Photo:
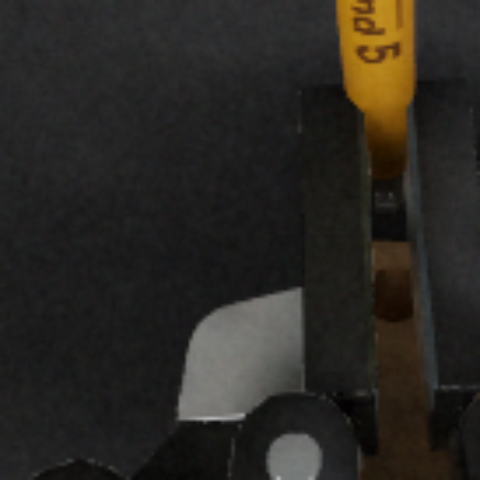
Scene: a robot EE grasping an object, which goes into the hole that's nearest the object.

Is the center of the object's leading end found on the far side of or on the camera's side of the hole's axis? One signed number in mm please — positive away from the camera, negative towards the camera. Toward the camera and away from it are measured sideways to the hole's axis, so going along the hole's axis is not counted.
-2.0
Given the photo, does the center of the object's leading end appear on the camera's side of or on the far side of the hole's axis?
Camera's side
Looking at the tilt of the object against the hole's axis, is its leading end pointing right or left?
Right
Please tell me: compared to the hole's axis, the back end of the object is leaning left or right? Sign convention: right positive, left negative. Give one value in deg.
-3
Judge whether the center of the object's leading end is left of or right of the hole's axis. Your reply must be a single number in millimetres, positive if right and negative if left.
-2.0
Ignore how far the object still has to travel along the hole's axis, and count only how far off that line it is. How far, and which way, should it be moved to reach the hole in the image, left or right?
2.0 mm right
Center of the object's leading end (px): [386, 199]
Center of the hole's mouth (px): [394, 294]
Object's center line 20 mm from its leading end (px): [380, 112]
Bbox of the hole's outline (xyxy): [363, 266, 424, 322]
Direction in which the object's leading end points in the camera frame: [0.04, 0.54, 0.84]
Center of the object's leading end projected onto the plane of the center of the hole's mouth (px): [380, 304]
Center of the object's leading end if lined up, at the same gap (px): [402, 187]
